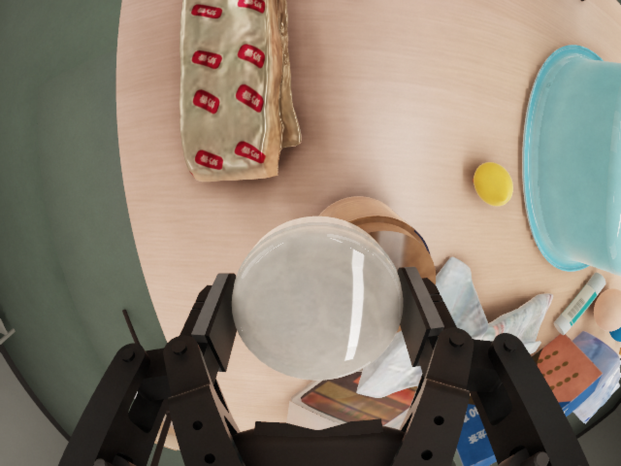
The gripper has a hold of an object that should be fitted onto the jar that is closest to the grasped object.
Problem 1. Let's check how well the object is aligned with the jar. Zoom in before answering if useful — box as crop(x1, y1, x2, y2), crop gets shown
crop(130, 90, 500, 460)
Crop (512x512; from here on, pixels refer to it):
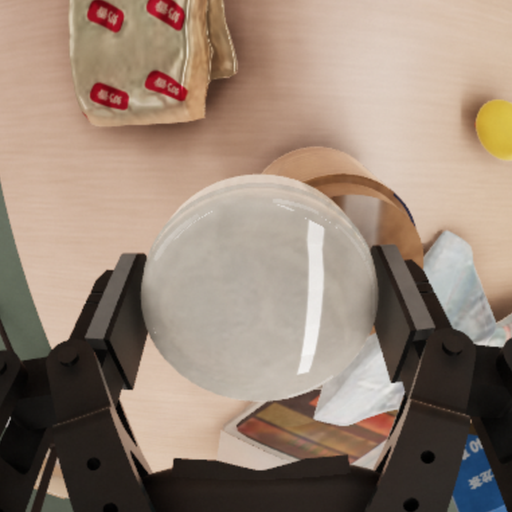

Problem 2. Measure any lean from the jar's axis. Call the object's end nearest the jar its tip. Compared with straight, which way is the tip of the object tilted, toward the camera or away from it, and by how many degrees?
Away from the camera, 6°

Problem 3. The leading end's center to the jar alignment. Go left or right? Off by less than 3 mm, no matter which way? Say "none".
Right

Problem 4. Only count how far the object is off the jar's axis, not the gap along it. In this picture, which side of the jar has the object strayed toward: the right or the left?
It has strayed toward the left.

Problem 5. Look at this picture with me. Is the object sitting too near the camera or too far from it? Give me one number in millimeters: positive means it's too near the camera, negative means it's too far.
+11 mm

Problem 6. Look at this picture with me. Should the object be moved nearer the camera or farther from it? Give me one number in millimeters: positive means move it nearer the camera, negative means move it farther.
-11 mm

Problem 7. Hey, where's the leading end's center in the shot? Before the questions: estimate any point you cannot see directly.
(259, 279)

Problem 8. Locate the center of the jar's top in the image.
(343, 278)

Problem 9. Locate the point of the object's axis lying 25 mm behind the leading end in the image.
(259, 319)

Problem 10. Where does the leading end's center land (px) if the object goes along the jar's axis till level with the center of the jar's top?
(259, 271)
